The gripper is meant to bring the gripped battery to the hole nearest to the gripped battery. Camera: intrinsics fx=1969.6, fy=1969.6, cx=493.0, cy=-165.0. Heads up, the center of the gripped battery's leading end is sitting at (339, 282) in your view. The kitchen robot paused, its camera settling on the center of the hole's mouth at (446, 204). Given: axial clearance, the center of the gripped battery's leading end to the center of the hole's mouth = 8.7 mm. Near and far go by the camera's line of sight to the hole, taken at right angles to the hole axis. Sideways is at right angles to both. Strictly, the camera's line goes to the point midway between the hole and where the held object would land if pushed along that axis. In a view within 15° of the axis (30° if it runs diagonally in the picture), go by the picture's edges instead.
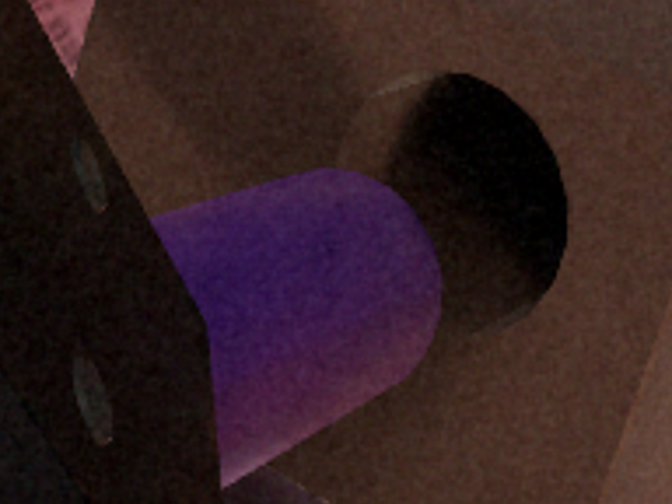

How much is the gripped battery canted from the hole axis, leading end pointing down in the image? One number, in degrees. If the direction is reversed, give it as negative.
0

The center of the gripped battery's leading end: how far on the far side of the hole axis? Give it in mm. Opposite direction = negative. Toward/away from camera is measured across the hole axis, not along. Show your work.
Leading end at (339, 282), hole at (446, 204)
Gap along the axis ≈ 8.7 mm
Pushed straight in, it lands at (396, 256)
Its miss has a component of 66.6 px farther from the camera
Scale that way ≈ 10.32 px/mm
Offset = 66.6 / 10.32 = 6.5 mm
=> 6.5

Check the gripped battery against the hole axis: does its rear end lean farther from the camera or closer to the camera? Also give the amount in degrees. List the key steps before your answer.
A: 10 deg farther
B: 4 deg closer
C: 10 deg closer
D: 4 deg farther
If it were straight, the gripped battery would be seen about 36° from end-on
It's seen about 26° from end-on
Its rear end leans 36 - 26 = 10° closer to the camera, so its leading end points farther from the camera
=> C
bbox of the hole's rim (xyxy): [333, 70, 567, 337]
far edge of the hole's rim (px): (344, 249)
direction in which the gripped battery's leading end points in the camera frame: [0.33, 0.04, 0.94]
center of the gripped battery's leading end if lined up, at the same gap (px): (391, 227)
